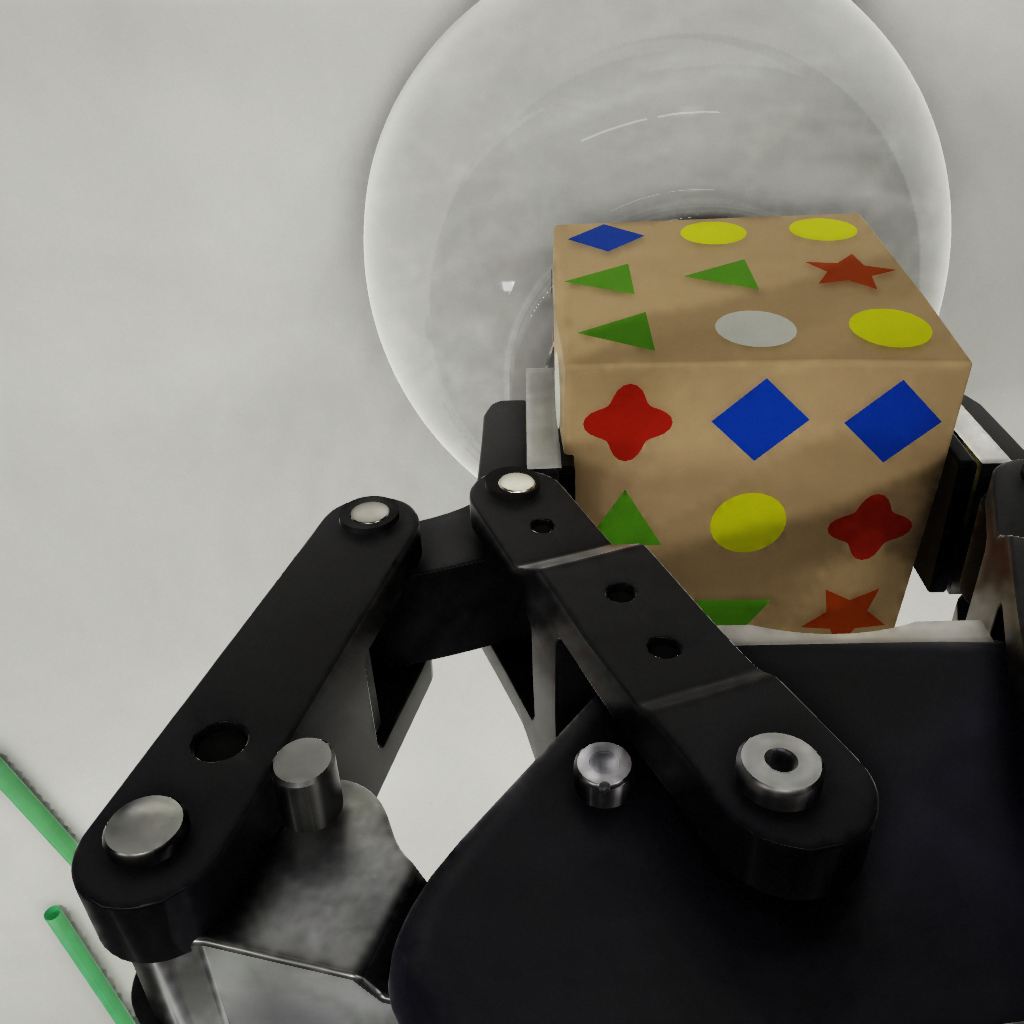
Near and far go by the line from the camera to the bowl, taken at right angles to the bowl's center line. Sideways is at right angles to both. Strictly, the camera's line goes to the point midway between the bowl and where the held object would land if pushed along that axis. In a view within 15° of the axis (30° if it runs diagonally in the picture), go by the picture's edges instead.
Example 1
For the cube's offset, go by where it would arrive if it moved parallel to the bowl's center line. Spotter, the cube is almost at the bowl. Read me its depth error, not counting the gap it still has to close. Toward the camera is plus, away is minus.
+12 mm
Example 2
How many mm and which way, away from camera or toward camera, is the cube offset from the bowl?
12 mm toward the camera.
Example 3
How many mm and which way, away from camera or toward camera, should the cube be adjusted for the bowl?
12 mm away from the camera.
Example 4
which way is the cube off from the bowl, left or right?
right
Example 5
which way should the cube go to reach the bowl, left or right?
left
